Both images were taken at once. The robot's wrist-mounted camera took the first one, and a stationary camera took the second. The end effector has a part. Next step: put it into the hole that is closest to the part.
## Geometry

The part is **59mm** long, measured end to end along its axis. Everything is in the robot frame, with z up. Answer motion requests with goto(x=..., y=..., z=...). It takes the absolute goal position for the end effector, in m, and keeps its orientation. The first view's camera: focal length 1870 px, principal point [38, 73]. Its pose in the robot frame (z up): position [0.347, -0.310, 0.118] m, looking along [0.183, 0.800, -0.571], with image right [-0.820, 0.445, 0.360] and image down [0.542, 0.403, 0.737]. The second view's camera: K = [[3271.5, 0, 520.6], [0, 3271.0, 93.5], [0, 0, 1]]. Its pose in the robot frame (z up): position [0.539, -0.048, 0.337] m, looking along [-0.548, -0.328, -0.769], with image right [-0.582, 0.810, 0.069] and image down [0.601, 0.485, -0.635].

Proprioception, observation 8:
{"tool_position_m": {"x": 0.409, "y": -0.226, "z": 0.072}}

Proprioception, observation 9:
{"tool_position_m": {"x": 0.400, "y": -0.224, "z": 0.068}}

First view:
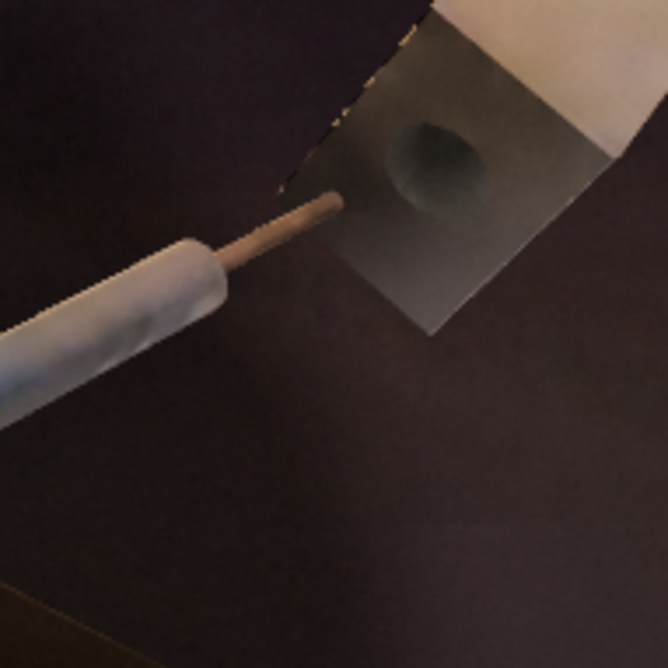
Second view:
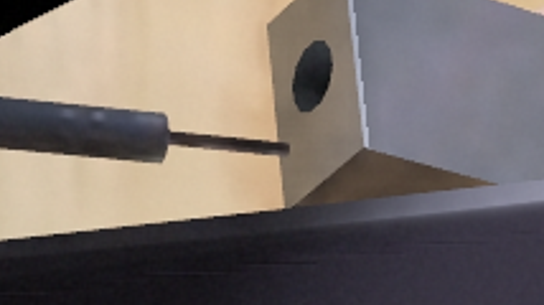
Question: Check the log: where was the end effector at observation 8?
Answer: {"x": 0.409, "y": -0.226, "z": 0.072}
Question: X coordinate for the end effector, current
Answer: 0.400
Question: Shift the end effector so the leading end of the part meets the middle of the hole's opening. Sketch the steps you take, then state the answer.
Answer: Now at {"x": 0.400, "y": -0.224, "z": 0.068}
Move by {"x": -0.008, "y": -0.003, "z": 0.004}
x: 0.400 - 0.008 = 0.392
y: -0.224 - 0.003 = -0.227
z: 0.068 + 0.004 = 0.072
Answer: goto(x=0.392, y=-0.227, z=0.072)
